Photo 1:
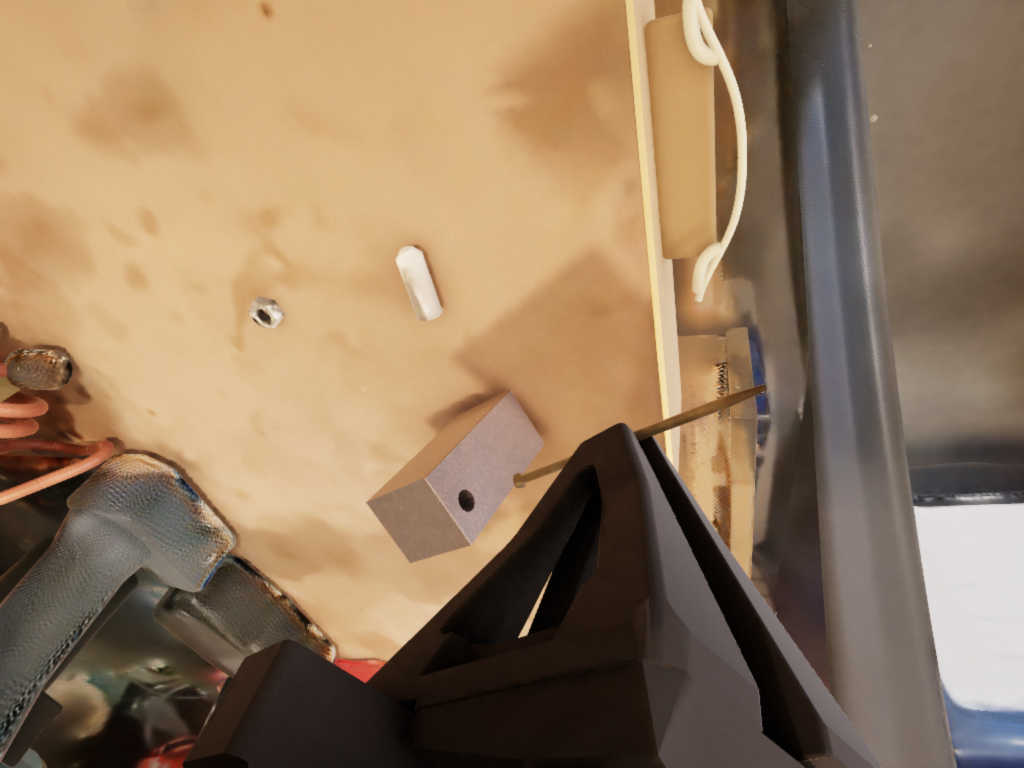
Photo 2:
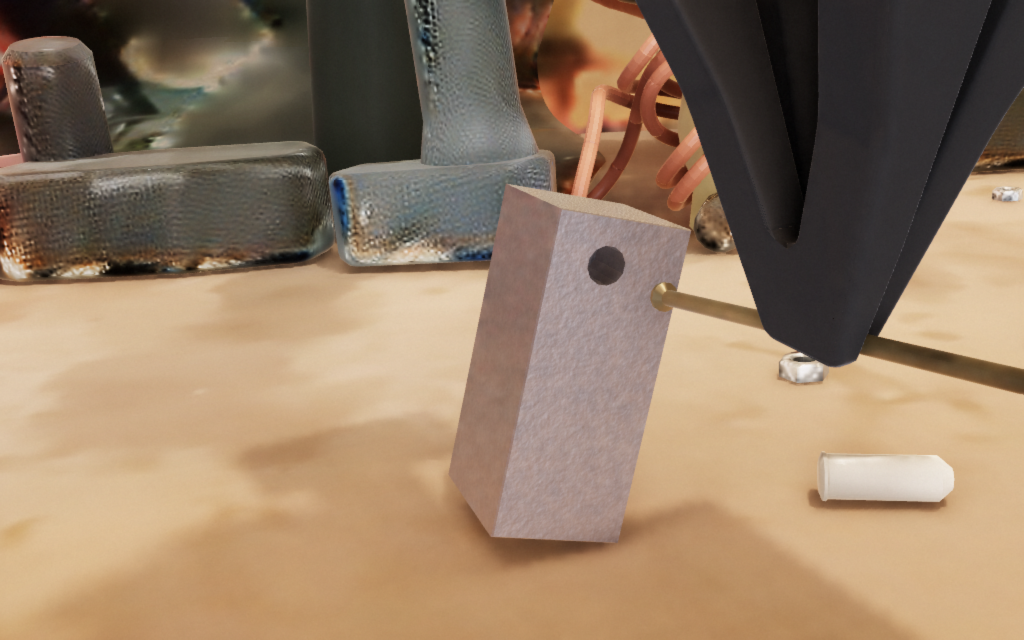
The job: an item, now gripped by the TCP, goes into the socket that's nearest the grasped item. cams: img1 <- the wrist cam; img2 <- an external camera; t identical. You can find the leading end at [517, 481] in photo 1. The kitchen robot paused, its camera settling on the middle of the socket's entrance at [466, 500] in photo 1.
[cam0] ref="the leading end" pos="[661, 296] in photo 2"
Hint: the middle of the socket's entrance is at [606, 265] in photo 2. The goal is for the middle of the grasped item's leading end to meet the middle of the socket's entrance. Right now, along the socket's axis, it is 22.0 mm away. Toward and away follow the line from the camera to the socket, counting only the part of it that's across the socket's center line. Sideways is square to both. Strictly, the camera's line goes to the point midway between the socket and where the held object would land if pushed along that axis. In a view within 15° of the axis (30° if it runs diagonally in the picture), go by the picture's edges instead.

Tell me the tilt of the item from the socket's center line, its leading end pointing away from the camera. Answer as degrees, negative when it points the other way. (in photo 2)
-1
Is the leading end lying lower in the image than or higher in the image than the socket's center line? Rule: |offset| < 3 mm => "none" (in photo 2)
none
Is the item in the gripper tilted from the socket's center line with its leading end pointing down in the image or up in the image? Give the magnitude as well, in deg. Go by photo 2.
down, 8°
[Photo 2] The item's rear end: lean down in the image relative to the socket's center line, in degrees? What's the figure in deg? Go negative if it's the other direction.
-8
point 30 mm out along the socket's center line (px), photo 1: [537, 474]
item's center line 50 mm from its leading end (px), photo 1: [653, 429]
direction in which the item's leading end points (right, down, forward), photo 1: [-0.64, 0.36, 0.68]
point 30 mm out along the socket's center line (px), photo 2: [684, 306]
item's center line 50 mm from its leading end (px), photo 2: [882, 347]
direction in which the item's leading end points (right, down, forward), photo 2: [-0.40, -0.14, 0.91]
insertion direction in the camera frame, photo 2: [-0.32, -0.25, 0.91]
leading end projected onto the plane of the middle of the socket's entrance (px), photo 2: [606, 267]
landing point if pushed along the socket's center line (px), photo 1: [466, 500]
